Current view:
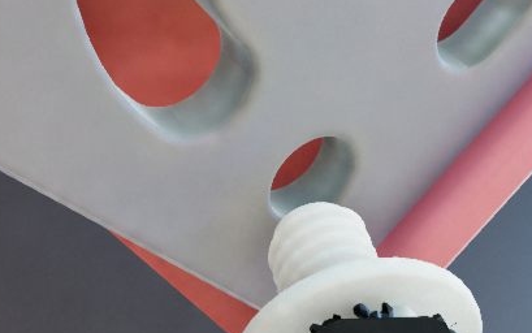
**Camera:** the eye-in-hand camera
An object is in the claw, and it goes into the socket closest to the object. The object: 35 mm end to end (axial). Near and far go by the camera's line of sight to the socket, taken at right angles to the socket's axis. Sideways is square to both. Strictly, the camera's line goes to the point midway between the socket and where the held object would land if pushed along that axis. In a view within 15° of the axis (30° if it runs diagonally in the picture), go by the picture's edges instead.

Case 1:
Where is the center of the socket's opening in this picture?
[313, 180]
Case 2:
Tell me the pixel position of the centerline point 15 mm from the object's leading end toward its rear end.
[342, 306]
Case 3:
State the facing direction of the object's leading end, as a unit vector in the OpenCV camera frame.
[-0.26, -0.65, 0.72]
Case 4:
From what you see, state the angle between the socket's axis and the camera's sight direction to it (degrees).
50.2 degrees
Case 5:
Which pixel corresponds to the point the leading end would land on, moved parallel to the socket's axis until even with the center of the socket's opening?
[280, 199]
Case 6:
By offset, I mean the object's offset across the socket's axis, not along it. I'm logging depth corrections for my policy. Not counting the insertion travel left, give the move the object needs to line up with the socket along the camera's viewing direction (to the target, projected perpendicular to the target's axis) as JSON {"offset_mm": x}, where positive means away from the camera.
{"offset_mm": 2.4}
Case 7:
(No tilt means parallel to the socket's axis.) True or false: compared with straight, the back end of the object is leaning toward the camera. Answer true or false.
true
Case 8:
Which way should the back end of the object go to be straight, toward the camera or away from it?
Away from the camera, by 10.2°.
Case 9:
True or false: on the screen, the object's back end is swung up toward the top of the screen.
False
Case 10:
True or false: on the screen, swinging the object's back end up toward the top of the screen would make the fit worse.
False
